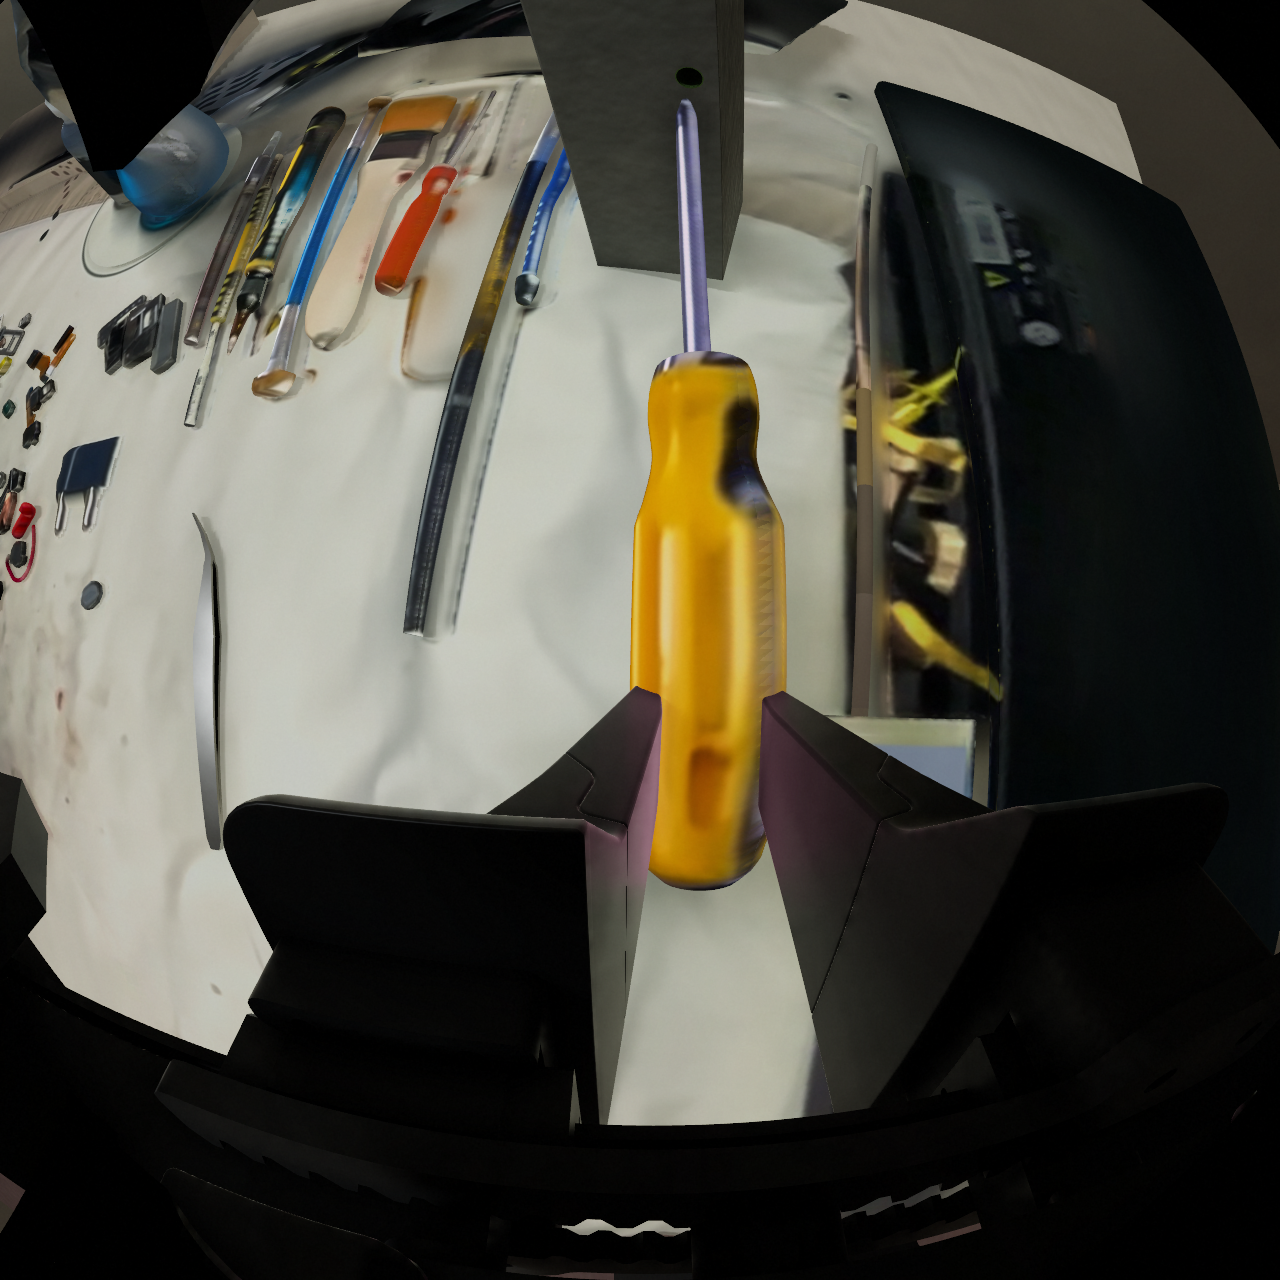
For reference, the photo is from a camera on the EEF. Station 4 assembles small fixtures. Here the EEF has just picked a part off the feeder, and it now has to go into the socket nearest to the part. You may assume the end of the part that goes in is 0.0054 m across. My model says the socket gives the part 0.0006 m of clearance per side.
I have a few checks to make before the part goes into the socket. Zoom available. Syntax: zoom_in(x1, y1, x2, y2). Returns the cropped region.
zoom_in(620, 60, 770, 210)
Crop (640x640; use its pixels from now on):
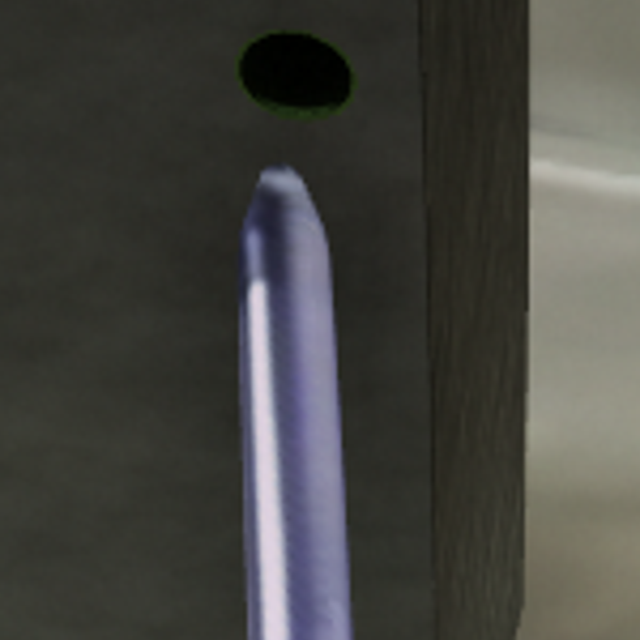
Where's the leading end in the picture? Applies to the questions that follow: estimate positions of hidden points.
[279, 176]
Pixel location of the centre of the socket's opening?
[295, 75]
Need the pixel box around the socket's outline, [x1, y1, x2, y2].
[239, 32, 352, 117]
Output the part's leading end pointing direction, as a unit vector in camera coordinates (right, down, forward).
[0.00, -1.00, 0.00]
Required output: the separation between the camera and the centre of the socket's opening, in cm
17.7 cm
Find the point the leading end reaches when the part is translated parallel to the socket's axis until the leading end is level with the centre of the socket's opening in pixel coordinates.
[297, 133]
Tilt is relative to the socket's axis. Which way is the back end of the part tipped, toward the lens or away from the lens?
Away from the lens
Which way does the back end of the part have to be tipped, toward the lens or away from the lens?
Toward the lens
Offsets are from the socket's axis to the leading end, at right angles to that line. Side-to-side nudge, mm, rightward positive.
-1.4 mm
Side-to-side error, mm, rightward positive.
1.4 mm
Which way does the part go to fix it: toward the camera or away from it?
Toward the camera, 4.4 mm.
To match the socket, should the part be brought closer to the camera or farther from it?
Closer
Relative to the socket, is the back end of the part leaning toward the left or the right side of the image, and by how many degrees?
Toward the right side, 14 degrees
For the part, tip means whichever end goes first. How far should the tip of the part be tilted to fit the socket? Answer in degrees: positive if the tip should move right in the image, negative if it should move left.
+14°
